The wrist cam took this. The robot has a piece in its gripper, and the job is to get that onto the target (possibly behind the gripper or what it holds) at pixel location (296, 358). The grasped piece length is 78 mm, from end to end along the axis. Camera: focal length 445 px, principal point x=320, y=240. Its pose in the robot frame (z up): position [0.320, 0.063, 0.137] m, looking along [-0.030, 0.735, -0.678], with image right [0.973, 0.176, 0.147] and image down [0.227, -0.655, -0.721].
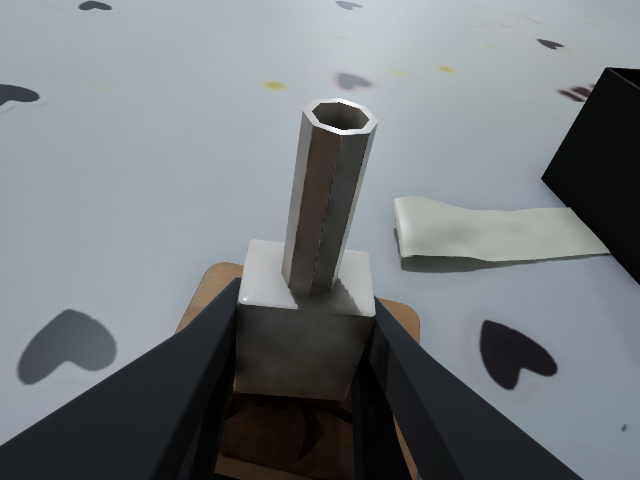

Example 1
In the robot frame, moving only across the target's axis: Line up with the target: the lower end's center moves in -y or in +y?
+y
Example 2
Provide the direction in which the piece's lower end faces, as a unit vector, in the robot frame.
[0.00, -0.01, -1.00]
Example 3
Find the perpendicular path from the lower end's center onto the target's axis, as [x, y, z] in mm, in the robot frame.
[0.7, 3.9, 0.0]
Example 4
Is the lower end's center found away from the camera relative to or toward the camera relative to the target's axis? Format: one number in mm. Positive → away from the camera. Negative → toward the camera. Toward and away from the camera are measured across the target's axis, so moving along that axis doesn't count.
-4
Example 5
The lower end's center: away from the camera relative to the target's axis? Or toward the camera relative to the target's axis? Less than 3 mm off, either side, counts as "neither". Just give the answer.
toward
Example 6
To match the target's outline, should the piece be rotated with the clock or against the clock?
with
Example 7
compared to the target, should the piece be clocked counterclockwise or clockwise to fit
clockwise
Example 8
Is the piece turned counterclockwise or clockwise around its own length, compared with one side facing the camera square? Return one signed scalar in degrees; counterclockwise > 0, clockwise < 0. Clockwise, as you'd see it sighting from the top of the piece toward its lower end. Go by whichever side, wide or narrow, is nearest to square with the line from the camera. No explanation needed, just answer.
7
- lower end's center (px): x=292, y=364
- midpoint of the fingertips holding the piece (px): x=301, y=302
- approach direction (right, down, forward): [-0.15, 0.72, 0.68]
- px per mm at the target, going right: 3.4
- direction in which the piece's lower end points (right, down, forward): [-0.15, 0.72, 0.67]
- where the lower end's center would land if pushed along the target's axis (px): x=291, y=369
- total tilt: 0°
